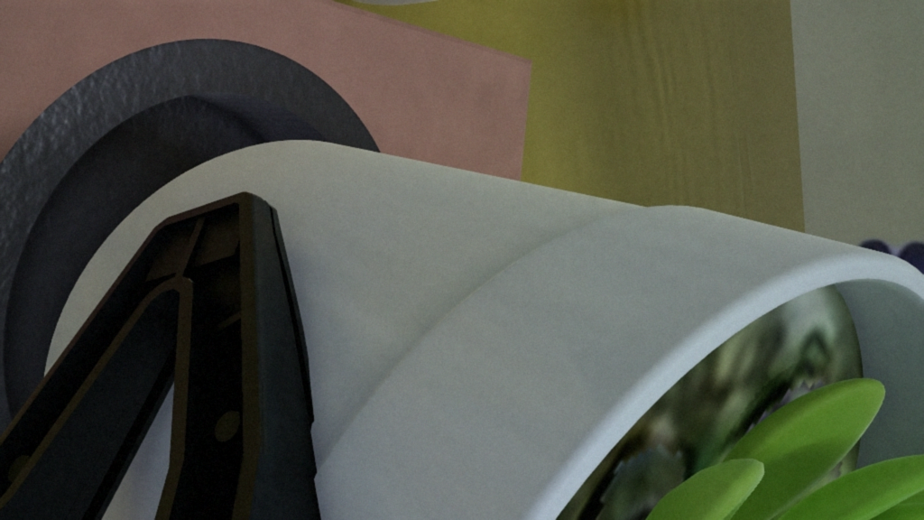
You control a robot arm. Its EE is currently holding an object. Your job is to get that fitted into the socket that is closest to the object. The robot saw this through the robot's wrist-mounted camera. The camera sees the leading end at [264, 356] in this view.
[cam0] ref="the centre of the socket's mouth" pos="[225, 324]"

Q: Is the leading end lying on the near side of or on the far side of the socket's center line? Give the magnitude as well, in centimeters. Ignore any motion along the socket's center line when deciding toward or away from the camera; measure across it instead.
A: 0.1 cm to the near side

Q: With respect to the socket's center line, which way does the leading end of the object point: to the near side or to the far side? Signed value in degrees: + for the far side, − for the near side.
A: 5

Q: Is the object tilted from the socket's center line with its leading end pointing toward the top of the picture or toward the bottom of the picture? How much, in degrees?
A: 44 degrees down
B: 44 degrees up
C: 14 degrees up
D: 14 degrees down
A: C

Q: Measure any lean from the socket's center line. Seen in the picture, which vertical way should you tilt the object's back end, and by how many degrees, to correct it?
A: Up, 14°

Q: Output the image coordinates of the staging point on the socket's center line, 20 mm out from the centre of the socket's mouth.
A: [309, 343]

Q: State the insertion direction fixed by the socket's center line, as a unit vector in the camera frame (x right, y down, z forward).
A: [-0.78, -0.11, 0.62]

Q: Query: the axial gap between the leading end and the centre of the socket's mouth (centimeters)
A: 1.2

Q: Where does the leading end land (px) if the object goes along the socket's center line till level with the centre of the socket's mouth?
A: [217, 345]

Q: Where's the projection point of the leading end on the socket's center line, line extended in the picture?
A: [272, 335]
